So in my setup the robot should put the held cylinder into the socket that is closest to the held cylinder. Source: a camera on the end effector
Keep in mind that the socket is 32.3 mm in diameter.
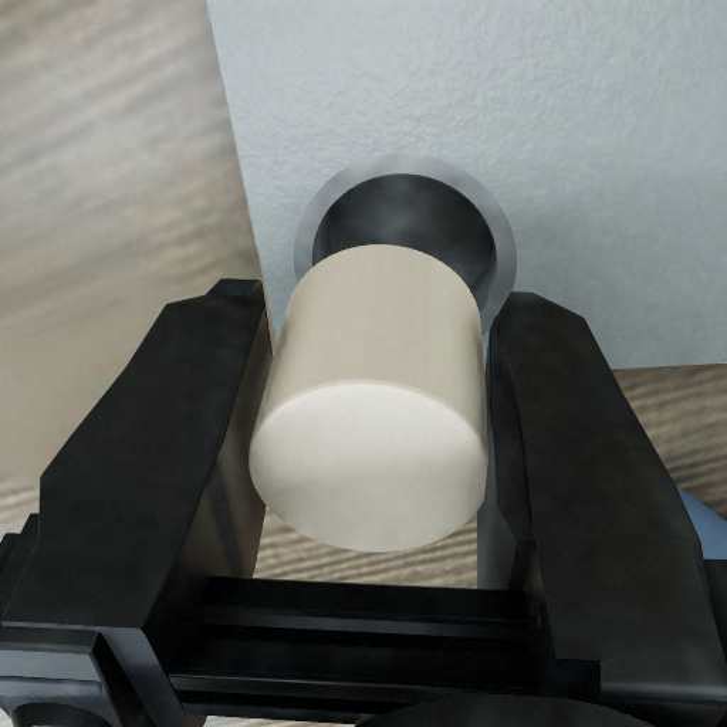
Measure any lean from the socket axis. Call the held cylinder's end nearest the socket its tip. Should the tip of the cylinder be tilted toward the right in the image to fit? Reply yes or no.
yes
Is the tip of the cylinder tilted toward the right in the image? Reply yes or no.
no
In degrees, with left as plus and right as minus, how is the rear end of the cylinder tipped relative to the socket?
-5°
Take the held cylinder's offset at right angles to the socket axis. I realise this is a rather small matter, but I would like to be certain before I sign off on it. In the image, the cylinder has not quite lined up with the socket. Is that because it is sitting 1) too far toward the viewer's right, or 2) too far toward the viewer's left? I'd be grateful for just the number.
2
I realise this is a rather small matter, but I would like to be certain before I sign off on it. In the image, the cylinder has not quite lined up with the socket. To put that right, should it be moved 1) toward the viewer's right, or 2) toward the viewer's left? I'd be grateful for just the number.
1
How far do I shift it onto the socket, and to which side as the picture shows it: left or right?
0.8 mm to the right
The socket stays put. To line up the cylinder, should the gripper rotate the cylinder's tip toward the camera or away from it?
Rotate the tip 9° away from the camera.
